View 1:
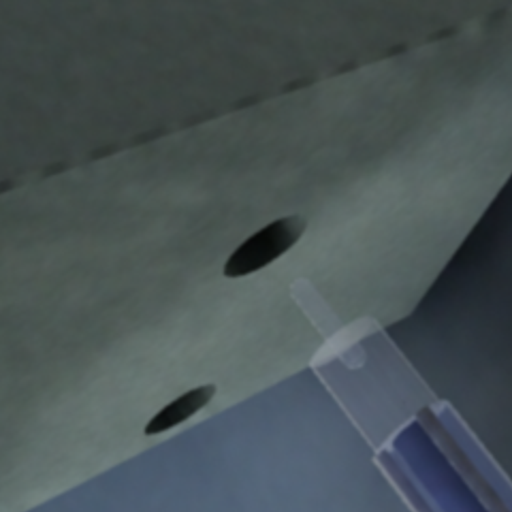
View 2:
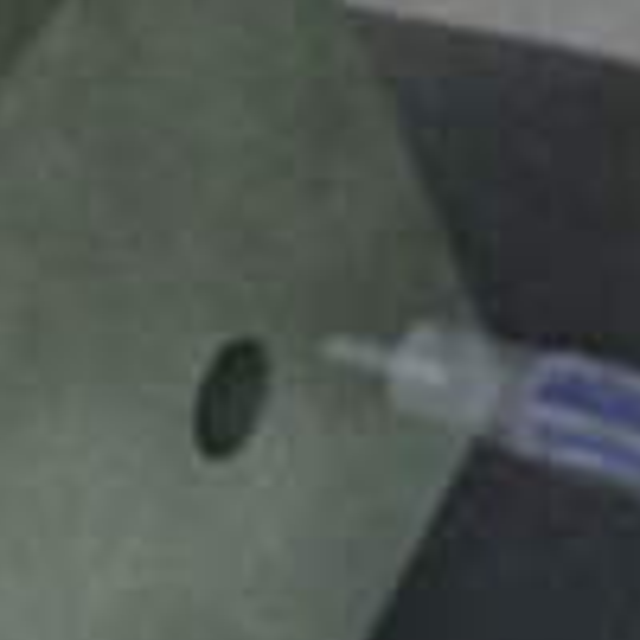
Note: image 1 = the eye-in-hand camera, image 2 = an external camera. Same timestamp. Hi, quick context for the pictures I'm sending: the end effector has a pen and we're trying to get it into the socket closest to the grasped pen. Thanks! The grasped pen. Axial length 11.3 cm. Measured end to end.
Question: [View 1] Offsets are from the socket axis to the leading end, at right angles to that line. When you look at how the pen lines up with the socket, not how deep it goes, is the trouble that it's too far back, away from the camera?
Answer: No
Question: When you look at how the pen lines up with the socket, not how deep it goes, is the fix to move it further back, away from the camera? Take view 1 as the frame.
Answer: Yes
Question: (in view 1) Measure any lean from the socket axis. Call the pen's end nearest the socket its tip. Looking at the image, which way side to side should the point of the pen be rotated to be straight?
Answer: Right
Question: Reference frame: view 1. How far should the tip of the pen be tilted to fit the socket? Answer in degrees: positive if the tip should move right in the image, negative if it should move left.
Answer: +3°
